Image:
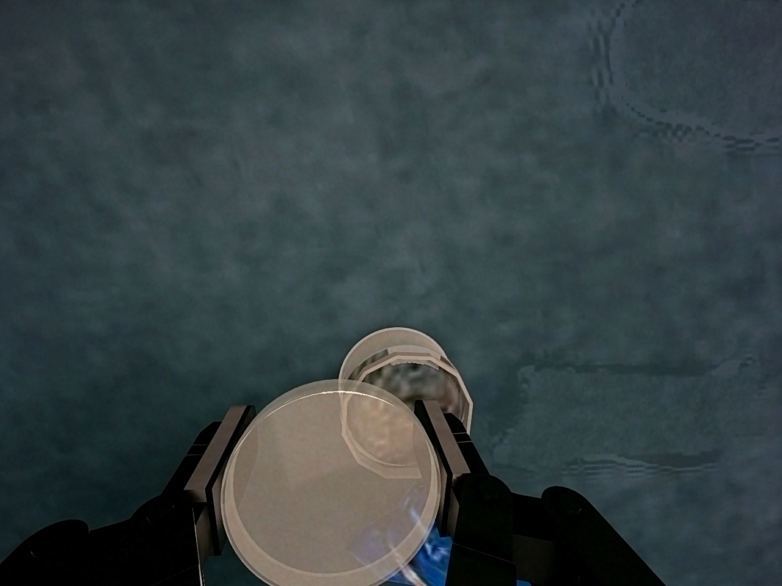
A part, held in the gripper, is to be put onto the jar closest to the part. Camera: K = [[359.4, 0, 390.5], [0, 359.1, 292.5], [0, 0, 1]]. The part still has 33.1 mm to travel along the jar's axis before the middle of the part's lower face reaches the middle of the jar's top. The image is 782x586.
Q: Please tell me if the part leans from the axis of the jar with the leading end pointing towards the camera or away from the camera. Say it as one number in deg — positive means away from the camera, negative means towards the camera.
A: +6
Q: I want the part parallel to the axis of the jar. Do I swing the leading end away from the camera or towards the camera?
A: Towards
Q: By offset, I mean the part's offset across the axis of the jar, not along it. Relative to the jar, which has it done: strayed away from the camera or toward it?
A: toward
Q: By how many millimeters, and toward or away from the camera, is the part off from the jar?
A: 4.2 mm toward the camera.
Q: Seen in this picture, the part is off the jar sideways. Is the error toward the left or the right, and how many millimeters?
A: Toward the left, 26.7 mm
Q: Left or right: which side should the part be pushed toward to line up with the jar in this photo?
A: right
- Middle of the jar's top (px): [408, 419]
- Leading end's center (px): [335, 479]
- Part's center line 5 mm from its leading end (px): [335, 489]
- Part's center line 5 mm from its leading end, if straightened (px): [335, 491]
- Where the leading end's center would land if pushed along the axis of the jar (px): [338, 421]
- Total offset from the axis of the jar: 27.0 mm
